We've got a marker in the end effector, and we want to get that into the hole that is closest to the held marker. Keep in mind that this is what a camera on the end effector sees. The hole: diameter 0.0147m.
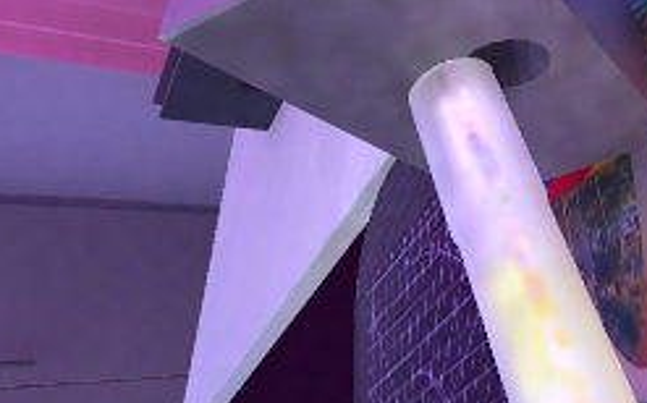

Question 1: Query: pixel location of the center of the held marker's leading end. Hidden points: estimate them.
(448, 80)
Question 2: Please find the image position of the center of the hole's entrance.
(506, 65)
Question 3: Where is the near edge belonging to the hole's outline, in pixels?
(505, 39)
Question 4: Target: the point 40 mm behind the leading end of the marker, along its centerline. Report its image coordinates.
(556, 365)
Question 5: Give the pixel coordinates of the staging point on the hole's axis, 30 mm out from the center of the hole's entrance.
(536, 266)
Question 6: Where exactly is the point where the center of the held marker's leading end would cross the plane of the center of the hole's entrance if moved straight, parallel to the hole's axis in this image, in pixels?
(448, 69)
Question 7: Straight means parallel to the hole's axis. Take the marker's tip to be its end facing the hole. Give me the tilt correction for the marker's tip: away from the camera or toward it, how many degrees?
Toward the camera, 2°
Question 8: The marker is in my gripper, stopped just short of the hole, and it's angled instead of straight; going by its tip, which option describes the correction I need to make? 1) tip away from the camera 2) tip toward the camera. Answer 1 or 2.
2
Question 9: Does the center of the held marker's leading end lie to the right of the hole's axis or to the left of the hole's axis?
Left
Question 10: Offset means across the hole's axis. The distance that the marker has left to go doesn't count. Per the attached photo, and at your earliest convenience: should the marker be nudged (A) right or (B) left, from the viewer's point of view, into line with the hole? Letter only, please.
A
